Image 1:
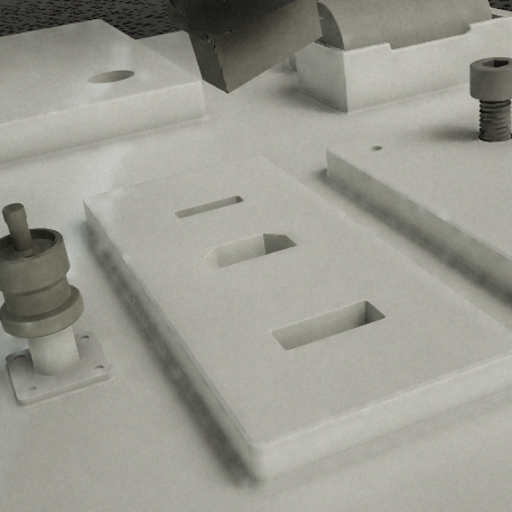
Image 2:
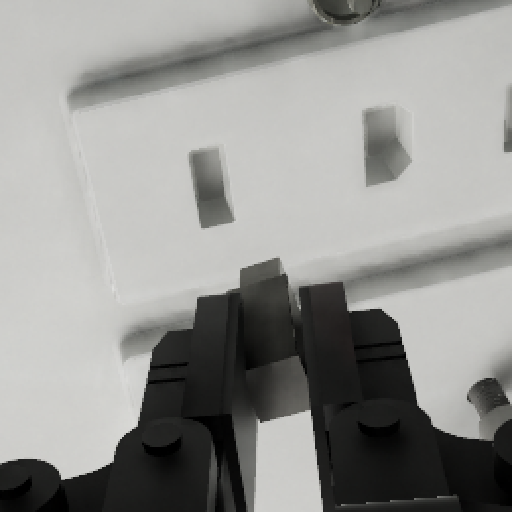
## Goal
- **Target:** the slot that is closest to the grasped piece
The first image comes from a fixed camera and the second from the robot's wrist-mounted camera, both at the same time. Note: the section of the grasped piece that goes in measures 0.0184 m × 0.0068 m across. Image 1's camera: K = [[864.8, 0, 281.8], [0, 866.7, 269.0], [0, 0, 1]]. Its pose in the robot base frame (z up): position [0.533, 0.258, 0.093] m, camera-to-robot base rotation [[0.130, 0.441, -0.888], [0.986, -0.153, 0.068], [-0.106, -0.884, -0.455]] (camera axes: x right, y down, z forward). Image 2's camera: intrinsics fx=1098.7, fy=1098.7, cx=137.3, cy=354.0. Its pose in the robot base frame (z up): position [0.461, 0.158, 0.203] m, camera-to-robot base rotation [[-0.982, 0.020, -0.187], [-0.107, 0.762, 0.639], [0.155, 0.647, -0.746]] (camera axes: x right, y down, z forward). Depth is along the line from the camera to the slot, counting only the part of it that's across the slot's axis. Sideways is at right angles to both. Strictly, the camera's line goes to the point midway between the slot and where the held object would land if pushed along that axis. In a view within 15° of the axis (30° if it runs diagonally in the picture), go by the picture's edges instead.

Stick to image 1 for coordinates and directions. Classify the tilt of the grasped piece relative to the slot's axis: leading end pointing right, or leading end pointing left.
right
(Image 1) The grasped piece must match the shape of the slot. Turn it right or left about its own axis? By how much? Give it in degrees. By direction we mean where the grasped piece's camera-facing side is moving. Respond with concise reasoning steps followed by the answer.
Across its leading end, its midline runs from (214, 86) to (308, 29)
Matched to the slot, that would run from (208, 81) to (315, 33)
So it's rolled about 12° right
Final answer: 12° left
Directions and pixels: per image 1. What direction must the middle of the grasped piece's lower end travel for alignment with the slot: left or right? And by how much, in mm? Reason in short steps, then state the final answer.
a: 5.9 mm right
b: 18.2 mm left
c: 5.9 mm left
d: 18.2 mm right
Leading end at (263, 57), slot at (327, 323)
Gap along the axis ≈ 47.9 mm
Pushed straight in, it lands at (294, 328)
Its miss has a component of 33.3 px left
Scale that way ≈ 5.67 px/mm
Offset = 33.3 / 5.67 = 5.9 mm
Final answer: a
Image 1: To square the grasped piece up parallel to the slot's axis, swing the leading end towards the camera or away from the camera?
towards
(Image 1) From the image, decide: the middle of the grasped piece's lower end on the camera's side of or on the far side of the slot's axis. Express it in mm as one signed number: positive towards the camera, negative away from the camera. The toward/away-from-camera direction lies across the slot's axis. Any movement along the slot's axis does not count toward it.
0.3
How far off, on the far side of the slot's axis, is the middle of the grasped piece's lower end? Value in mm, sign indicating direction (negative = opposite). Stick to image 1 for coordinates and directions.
-0.3
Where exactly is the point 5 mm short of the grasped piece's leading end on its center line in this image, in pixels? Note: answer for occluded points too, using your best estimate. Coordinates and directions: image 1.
(255, 27)
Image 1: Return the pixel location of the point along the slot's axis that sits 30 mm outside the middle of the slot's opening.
(312, 163)
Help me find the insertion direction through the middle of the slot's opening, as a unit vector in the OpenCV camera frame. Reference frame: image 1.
[0.11, 0.88, 0.46]
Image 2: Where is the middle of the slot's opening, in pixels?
(212, 187)
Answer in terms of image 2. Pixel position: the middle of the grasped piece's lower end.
(277, 308)
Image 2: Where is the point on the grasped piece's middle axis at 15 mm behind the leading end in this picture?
(278, 354)
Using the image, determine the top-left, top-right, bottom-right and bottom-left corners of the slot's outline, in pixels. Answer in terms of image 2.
(187, 152), (224, 143), (235, 221), (201, 230)
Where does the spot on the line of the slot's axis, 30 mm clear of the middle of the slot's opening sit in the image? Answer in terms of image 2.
(245, 274)
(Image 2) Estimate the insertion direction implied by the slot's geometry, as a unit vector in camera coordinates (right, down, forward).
[-0.16, -0.65, 0.75]
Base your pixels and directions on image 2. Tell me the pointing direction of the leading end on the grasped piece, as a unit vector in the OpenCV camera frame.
[0.10, -0.52, 0.85]
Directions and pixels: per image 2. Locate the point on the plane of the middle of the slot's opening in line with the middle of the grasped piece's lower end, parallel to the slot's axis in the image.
(218, 162)
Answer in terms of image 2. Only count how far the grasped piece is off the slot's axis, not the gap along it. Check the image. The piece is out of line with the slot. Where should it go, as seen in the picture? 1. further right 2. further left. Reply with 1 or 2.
2
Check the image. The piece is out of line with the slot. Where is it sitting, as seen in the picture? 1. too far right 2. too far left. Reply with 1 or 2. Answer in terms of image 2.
1
